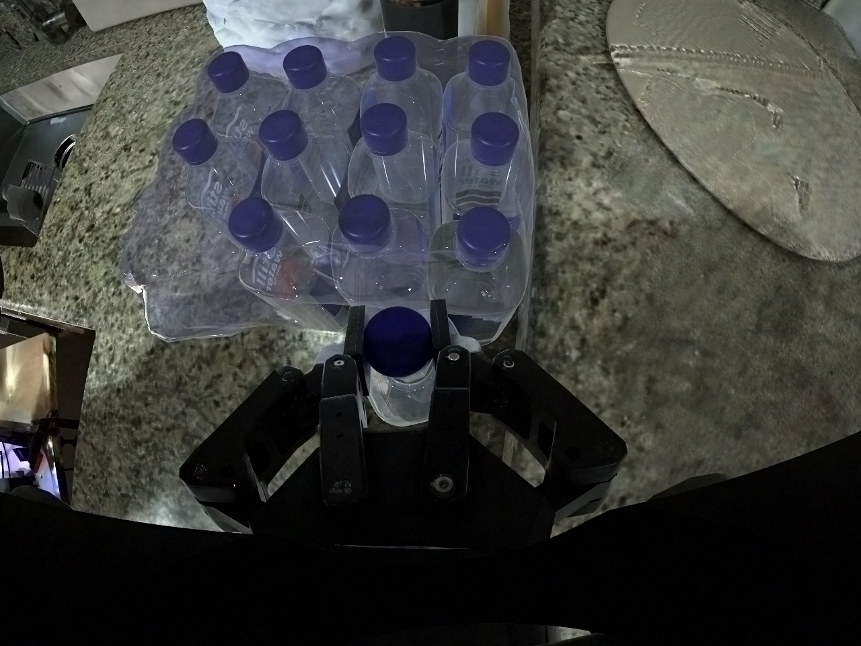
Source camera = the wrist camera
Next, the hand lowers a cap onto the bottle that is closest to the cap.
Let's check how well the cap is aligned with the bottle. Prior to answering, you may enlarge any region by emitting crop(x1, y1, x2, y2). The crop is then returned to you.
crop(340, 290, 450, 400)
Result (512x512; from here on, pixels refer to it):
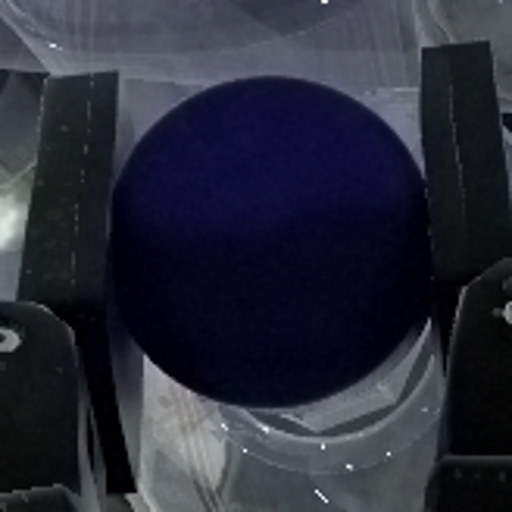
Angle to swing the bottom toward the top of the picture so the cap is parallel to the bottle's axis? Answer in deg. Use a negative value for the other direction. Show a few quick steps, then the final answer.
Bottom at (287, 260)
20 mm back along its center line: (264, 236)
If it were straight, that would be at (264, 224)
The difference has a component of 12.7 px toward the bottom of the picture
At about 11.61 px/mm, that's 12.7 / 11.61 = 1.1 mm
Its tail end leans asin(1.1 / 20) = 3° that way, so its bottom points toward the top of the picture
Answer: -3
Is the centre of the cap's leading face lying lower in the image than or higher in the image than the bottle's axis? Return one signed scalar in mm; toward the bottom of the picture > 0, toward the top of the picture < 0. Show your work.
Bottom at (287, 260), bottle at (308, 301)
Gap along the axis ≈ 12.9 mm
Pushed straight on, it lands at (299, 279)
Its miss has a component of 21.8 px toward the top of the picture
Scale that way ≈ 9.81 px/mm
Offset = 21.8 / 9.81 = 2.2 mm
Answer: -2.2
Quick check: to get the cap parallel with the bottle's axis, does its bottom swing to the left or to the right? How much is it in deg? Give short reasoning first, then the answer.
Bottom at (287, 260)
20 mm back along its center line: (264, 236)
If it were straight, that would be at (264, 224)
The difference has a component of 0.5 px to the left
At about 11.62 px/mm, that's 0.5 / 11.62 = 0.0 mm
Its tail end leans asin(0.0 / 20) = 0° that way
Answer: 0°
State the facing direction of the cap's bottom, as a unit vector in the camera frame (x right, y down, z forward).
[0.03, 0.15, 0.99]
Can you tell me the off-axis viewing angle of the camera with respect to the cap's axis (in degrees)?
8
